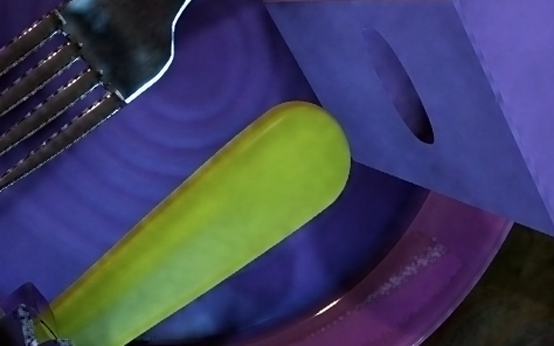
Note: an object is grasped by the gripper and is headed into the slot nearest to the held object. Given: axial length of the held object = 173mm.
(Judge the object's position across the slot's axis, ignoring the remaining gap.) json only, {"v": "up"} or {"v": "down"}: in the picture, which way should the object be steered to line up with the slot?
{"v": "down"}
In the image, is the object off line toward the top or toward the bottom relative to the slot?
Toward the top
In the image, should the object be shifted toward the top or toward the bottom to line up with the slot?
Toward the bottom
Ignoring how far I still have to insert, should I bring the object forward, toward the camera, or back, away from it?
I should bring it forward.
